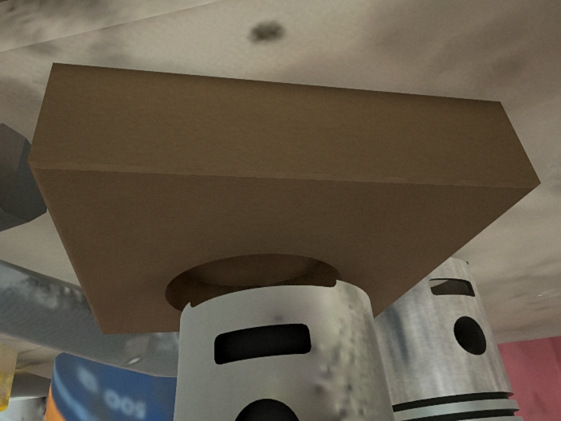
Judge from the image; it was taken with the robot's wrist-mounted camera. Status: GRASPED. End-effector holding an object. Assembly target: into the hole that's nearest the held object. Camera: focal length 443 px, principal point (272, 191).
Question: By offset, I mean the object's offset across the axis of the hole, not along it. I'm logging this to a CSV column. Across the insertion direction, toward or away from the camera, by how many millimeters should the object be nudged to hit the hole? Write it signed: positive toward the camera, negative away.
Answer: -7
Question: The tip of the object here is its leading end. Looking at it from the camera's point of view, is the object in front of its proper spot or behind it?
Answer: front
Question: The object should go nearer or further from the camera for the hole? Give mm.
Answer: Further, 7 mm.
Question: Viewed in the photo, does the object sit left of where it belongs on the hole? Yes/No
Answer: No
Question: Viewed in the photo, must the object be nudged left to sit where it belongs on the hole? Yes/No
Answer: Yes
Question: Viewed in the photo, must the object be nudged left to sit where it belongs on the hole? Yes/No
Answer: Yes
